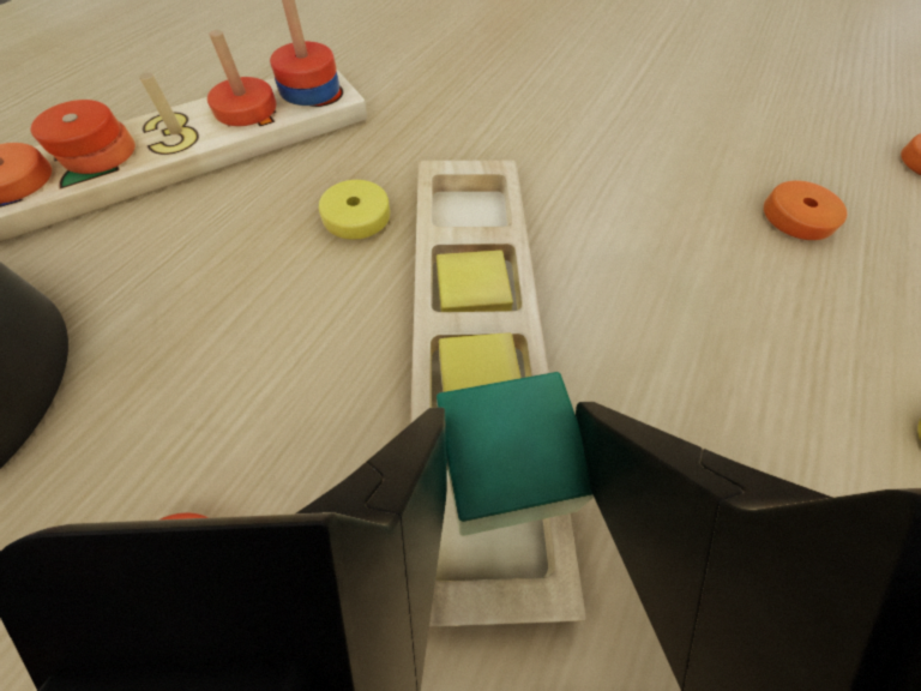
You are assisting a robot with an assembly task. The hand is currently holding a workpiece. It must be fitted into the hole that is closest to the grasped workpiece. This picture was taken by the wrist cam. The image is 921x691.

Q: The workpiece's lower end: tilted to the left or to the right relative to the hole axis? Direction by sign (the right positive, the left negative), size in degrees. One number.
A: +1

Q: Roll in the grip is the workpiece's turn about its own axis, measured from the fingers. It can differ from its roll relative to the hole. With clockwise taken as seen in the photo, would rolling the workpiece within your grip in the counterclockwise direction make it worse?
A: Yes

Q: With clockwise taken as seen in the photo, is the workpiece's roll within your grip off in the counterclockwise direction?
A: Yes

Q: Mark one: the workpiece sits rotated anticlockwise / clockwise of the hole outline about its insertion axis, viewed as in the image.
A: anticlockwise

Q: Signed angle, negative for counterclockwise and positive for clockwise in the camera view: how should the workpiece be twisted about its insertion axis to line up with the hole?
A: 9°

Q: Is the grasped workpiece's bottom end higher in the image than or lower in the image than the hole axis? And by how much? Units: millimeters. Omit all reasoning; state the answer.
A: 8.2 mm higher

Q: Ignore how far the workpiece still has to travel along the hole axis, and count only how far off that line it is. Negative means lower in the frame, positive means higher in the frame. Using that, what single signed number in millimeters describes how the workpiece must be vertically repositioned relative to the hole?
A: -8.2 mm

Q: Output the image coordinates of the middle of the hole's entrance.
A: [489, 512]

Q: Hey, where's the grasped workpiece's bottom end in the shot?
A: [505, 466]

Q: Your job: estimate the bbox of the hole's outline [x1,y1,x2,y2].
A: [428, 452, 557, 582]

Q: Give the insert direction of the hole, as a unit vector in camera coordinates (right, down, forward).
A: [-0.02, 0.51, 0.86]

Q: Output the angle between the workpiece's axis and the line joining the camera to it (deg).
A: 16

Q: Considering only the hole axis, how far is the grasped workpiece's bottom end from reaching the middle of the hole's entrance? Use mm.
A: Can't tell exactly when looking along the axis: roughly 21 to 38 mm. A side view would help.

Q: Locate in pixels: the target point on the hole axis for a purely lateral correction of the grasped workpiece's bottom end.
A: [495, 496]

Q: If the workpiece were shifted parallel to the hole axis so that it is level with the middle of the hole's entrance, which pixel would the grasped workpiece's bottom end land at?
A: [497, 487]
